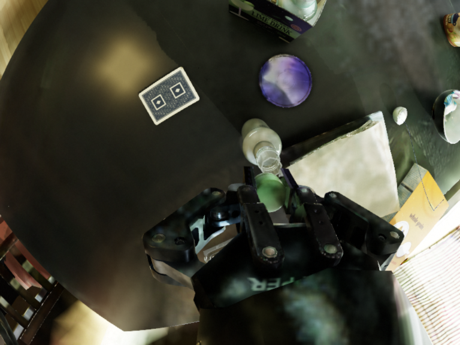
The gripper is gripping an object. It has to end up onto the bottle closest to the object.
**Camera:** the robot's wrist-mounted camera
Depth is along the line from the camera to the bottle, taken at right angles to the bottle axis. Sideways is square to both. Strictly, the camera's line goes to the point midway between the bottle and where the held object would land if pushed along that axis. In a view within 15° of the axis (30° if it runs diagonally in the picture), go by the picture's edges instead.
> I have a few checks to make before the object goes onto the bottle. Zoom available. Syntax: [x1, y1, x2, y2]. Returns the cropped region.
[210, 130, 310, 230]
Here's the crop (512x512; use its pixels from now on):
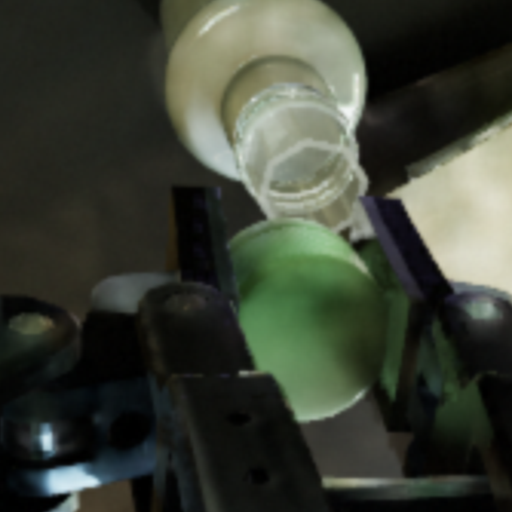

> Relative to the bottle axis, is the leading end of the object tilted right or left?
Left

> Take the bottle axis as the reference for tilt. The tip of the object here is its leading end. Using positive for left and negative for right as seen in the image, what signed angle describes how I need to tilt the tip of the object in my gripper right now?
-4°

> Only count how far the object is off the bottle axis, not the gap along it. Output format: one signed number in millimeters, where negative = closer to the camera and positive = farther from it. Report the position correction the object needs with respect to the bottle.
-1.9

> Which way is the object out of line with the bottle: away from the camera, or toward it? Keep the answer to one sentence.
It is out of line away from the camera.

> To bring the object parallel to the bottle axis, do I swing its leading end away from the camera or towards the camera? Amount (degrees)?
Towards, 9°

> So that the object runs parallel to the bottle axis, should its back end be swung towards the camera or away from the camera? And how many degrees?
Away, 9°

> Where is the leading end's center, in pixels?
(283,293)

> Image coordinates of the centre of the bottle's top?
(313,191)

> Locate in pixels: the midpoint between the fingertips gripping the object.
(280,248)

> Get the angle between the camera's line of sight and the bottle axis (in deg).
24°

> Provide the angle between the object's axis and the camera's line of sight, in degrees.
19°

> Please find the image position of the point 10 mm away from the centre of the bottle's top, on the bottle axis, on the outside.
(322,213)

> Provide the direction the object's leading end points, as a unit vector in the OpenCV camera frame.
[0.02, -0.23, 0.97]

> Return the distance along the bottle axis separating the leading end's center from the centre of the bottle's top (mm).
28.7 mm

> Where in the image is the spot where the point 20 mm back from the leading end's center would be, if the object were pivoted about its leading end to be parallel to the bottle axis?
(302,357)

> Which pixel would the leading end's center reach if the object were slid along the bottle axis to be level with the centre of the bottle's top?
(262,221)

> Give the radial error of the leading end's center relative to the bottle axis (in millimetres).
10.8 mm
